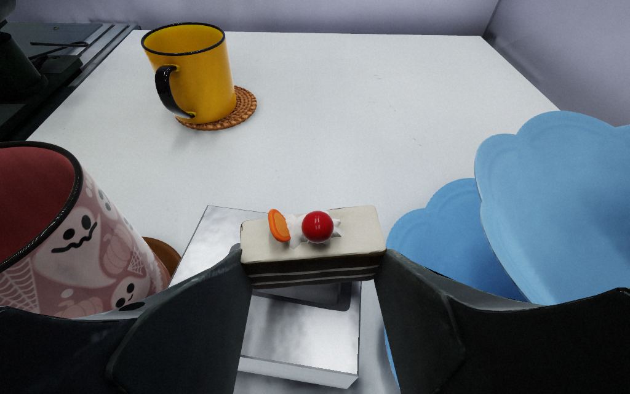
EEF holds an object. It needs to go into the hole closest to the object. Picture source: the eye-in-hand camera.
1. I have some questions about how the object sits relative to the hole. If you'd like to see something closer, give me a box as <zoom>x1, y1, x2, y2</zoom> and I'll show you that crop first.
<zoom>170, 124, 440, 394</zoom>
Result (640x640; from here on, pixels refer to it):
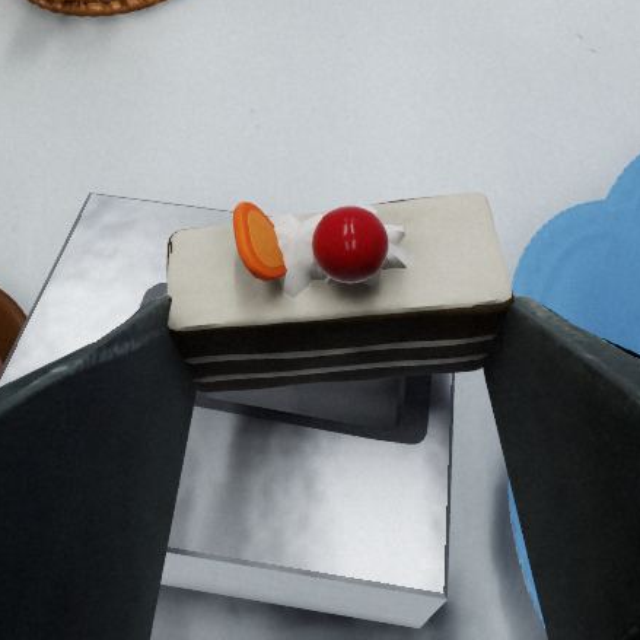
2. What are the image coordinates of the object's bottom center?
x=335, y=331
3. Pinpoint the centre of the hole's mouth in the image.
x=278, y=355
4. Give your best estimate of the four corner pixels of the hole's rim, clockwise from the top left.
x=170, y=286, x=411, y=320, x=401, y=431, x=134, y=390
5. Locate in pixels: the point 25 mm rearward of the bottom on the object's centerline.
x=335, y=283
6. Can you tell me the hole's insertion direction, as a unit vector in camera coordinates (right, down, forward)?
[-0.03, 0.64, 0.76]
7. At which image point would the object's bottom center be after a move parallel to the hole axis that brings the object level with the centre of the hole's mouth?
x=333, y=374
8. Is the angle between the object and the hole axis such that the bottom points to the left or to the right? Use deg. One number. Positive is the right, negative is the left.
1
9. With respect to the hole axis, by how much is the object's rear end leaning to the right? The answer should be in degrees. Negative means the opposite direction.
-1
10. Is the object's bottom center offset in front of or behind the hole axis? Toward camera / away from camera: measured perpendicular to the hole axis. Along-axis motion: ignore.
In front
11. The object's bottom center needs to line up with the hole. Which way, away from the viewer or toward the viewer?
Away
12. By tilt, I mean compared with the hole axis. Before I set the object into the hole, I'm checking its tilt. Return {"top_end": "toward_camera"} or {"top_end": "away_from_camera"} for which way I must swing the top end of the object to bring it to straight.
{"top_end": "away_from_camera"}
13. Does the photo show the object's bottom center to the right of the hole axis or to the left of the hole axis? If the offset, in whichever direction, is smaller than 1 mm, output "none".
Right
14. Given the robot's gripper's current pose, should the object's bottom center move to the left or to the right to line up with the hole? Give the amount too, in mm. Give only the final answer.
14.5 mm left
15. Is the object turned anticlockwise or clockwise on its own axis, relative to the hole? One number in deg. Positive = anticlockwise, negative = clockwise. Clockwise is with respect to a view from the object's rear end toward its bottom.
14
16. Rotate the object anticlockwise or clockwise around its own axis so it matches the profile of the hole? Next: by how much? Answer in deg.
14° clockwise
